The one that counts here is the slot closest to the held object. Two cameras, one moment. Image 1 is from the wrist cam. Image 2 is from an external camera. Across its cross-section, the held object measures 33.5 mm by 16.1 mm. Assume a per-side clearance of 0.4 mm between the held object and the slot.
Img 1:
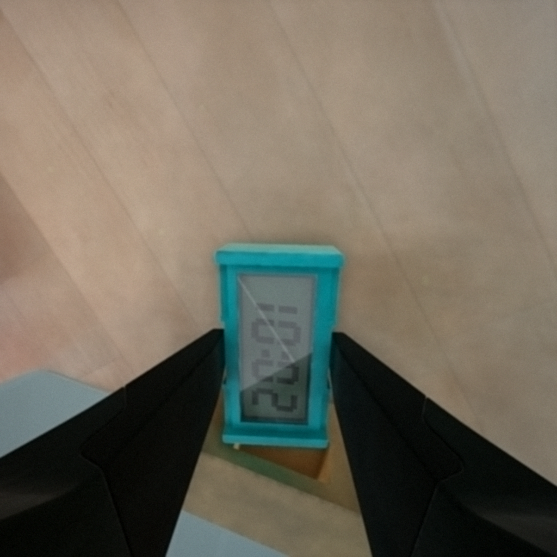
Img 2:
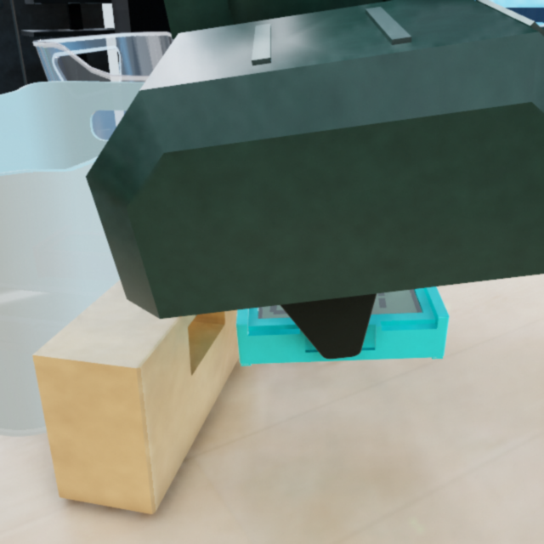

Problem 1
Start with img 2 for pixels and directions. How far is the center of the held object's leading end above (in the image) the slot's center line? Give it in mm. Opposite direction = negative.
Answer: 4.8
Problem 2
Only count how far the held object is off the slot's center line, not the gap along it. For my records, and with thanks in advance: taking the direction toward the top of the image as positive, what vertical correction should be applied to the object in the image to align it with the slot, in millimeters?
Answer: -4.8 mm
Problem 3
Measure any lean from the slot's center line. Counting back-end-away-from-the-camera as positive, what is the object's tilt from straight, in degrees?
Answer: 10 degrees
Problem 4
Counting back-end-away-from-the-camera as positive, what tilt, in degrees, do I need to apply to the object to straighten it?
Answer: -10 degrees
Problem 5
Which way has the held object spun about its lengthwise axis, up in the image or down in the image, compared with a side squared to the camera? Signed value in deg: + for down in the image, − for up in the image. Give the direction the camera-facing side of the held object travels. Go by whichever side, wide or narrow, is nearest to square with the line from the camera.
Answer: 36
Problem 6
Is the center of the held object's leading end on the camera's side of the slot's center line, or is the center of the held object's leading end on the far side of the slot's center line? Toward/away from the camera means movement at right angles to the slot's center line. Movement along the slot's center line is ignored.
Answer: far side
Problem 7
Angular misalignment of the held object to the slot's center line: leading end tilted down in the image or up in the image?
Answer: down
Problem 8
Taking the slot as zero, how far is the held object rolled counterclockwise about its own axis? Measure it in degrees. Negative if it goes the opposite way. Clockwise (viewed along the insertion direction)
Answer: 9
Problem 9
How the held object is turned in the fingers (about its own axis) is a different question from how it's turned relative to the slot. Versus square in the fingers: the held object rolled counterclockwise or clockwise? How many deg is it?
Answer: clockwise, 1°
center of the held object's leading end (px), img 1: [276, 425]
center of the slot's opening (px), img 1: [284, 445]
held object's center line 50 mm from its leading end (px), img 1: [279, 289]
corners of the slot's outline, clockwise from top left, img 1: [247, 412], [330, 442], [330, 485], [233, 447]
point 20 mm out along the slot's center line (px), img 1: [299, 400]
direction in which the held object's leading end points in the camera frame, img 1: [-0.02, 0.96, 0.27]
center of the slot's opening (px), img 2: [208, 325]
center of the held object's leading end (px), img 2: [240, 313]
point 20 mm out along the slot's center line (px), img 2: [269, 332]
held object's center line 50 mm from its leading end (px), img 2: [395, 307]
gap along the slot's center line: 9.2 mm
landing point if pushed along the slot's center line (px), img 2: [213, 311]
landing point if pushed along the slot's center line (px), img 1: [269, 445]
